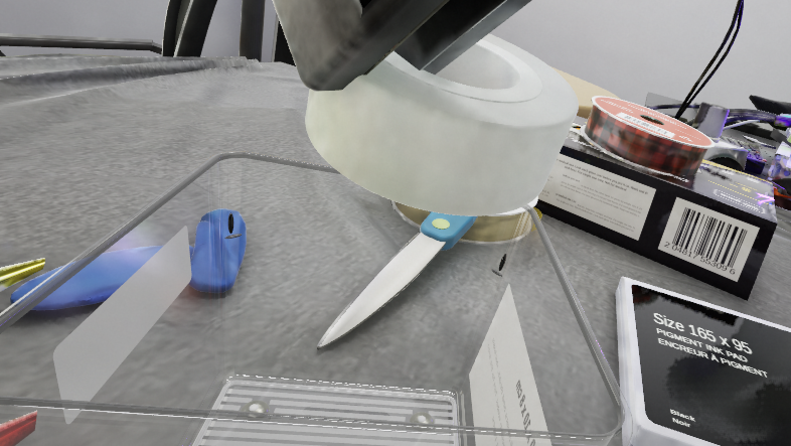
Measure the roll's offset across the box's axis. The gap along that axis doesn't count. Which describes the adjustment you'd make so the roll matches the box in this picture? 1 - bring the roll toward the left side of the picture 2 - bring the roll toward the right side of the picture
1
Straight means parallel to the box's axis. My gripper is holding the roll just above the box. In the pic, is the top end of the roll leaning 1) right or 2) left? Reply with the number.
1
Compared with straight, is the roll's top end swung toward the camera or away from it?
The top end is swung toward the camera.
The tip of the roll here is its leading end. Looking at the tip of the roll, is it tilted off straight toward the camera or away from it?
Away
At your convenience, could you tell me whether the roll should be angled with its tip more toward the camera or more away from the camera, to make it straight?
Toward
